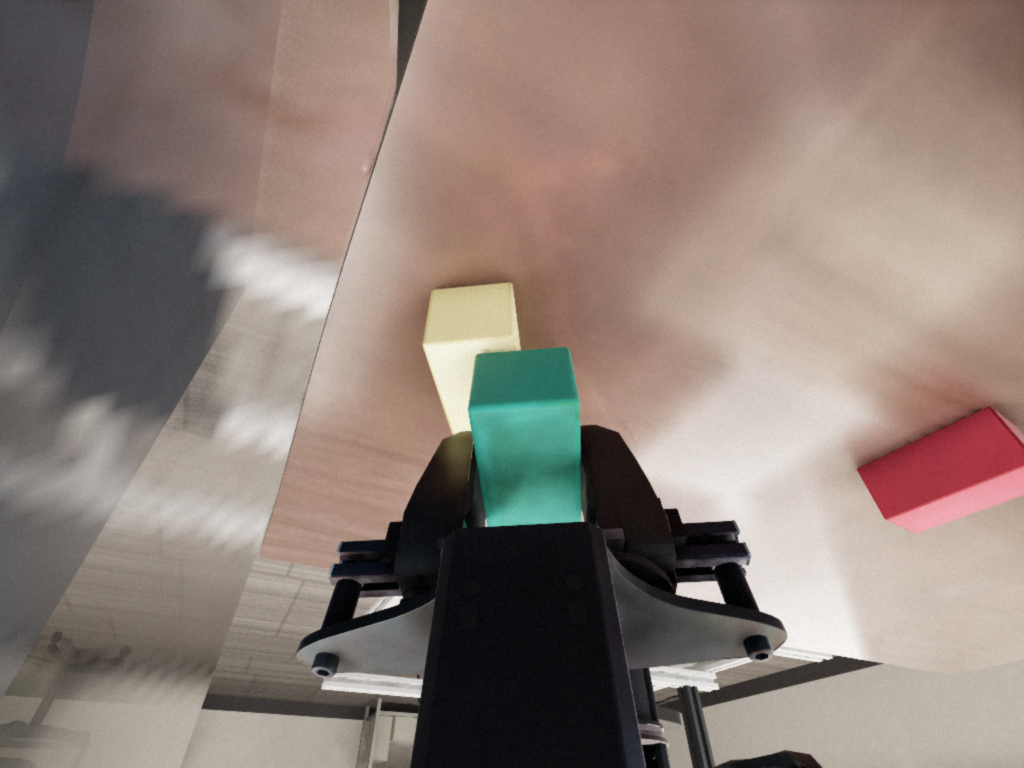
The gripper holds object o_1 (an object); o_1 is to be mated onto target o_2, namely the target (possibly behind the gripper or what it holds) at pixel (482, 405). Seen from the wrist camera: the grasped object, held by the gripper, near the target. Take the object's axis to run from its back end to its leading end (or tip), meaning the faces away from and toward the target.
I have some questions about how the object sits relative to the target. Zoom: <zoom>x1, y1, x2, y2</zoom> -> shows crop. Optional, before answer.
<zoom>300, 220, 670, 590</zoom>
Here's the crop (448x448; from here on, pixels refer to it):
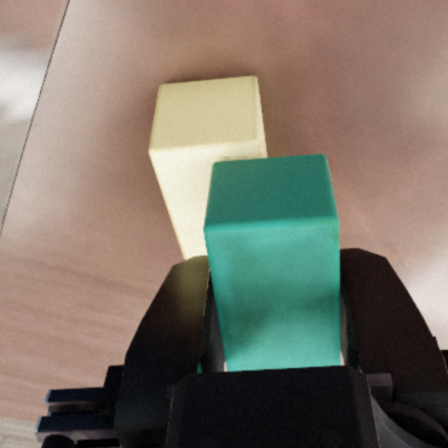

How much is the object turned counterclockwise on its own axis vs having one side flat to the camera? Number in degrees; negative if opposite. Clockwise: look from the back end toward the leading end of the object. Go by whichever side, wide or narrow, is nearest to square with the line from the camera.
+2

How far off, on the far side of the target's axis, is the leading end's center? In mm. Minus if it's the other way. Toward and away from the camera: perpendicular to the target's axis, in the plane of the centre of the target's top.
+1

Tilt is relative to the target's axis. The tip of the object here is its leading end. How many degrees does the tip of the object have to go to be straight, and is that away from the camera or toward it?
14°, toward the camera

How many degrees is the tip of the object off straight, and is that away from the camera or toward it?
14°, away from the camera

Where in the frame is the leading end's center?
(276, 250)

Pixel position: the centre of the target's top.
(221, 224)

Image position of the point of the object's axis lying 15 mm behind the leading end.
(278, 286)

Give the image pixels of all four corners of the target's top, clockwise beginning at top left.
(146, 150), (260, 140), (279, 281), (191, 287)

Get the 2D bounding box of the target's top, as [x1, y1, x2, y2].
[146, 140, 279, 287]

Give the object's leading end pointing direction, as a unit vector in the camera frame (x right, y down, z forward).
[0.00, -0.55, 0.83]

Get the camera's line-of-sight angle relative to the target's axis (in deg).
50

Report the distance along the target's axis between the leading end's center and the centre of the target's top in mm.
9 mm

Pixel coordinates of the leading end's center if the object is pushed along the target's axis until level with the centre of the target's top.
(275, 225)

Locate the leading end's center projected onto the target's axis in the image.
(220, 248)

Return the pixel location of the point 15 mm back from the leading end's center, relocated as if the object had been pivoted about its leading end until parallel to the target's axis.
(278, 295)
